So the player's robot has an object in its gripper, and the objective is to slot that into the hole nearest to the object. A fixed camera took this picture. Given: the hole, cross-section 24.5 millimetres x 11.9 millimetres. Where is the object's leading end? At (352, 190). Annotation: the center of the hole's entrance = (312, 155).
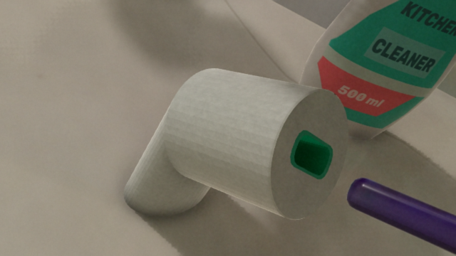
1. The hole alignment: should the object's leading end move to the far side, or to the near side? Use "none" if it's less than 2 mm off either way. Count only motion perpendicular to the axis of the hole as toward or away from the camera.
Far side
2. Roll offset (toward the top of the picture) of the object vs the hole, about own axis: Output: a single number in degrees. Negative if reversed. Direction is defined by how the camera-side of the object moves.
-3
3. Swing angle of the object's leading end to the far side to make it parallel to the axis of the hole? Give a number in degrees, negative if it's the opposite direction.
15
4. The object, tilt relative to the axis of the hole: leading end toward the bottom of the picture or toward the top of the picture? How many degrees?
6° up
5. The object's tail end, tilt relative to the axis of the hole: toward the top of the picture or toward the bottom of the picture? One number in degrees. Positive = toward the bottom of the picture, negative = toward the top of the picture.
6
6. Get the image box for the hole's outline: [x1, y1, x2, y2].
[294, 134, 329, 175]
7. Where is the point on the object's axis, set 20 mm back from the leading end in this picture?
(410, 215)
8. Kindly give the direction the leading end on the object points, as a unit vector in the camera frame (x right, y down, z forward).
[-0.82, -0.35, 0.45]
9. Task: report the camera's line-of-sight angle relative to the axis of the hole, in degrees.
59
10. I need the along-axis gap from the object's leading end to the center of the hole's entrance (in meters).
0.0231
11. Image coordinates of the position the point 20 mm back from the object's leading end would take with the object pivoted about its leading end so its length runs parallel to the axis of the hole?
(408, 208)
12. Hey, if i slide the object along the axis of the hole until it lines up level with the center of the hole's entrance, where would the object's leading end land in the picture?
(298, 172)
